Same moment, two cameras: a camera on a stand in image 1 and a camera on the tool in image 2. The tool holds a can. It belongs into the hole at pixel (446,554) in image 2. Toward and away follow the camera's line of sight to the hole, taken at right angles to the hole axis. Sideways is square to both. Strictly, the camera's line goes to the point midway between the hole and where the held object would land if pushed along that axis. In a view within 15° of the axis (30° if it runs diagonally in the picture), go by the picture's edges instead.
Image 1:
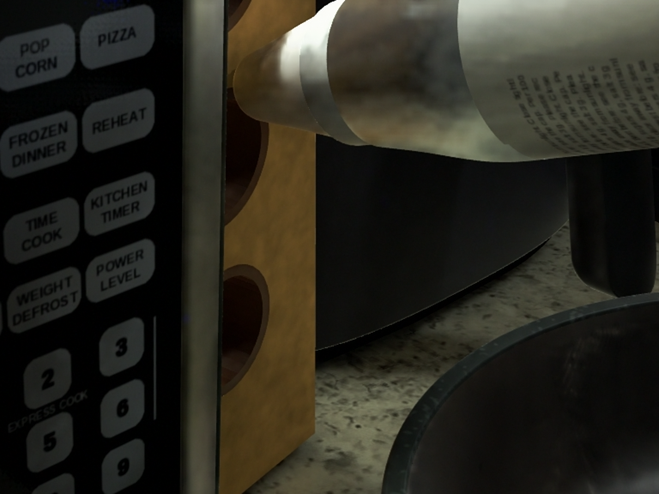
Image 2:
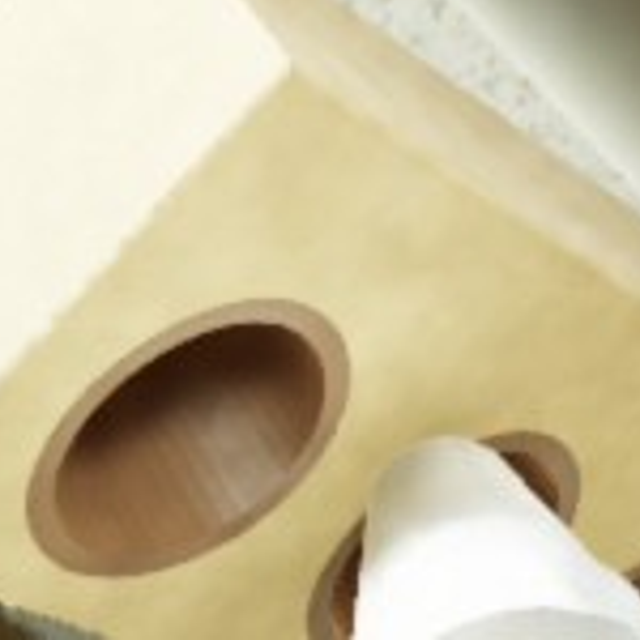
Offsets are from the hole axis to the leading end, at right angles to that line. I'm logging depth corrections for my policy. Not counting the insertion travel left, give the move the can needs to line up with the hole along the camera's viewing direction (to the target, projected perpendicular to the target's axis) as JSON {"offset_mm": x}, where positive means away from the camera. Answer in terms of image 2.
{"offset_mm": 21}
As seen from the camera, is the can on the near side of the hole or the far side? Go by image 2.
near
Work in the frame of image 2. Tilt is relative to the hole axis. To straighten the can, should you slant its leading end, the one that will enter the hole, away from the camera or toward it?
toward
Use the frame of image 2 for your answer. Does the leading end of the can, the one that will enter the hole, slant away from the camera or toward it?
away
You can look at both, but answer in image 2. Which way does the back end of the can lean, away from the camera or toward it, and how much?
Toward the camera, 20 degrees.
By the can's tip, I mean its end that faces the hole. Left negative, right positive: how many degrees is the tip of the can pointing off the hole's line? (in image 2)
11°
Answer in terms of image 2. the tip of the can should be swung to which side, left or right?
left
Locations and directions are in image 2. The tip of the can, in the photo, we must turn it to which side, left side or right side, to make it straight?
left
